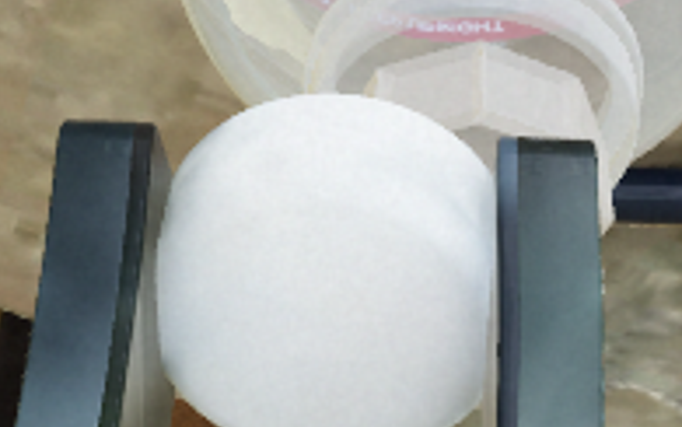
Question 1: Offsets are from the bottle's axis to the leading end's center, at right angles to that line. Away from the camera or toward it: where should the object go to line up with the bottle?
Toward it
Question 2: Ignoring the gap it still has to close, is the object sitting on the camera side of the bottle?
No
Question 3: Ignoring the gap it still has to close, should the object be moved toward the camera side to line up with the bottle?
Yes
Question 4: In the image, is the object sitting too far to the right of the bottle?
No
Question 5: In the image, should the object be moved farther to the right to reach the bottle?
Yes
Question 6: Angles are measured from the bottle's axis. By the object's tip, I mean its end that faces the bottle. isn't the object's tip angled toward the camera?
no
